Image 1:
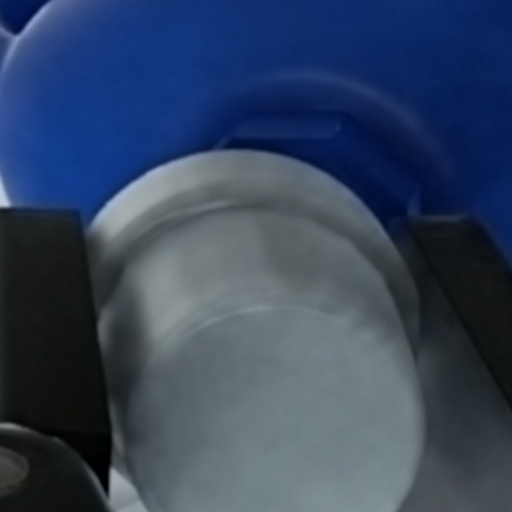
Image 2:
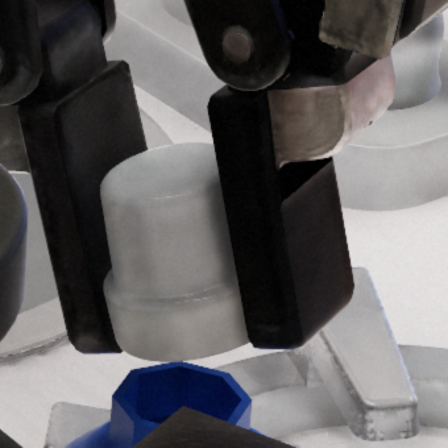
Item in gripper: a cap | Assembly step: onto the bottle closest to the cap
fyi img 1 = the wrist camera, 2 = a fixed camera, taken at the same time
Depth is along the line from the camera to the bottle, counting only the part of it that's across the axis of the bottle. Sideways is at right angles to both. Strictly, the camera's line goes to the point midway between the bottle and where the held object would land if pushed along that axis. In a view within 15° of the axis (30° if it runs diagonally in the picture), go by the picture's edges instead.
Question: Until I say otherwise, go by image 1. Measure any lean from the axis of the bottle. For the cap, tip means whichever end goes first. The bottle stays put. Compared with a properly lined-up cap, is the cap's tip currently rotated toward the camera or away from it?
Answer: The tip is rotated 8° away from the camera.

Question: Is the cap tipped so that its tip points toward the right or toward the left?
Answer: Its tip points toward the left.

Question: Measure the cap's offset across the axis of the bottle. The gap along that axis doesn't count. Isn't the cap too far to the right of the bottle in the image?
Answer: No

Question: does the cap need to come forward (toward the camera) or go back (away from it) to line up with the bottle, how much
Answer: forward, 1.4 mm

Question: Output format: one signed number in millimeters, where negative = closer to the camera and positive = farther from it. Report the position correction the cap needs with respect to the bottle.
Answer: -1.4
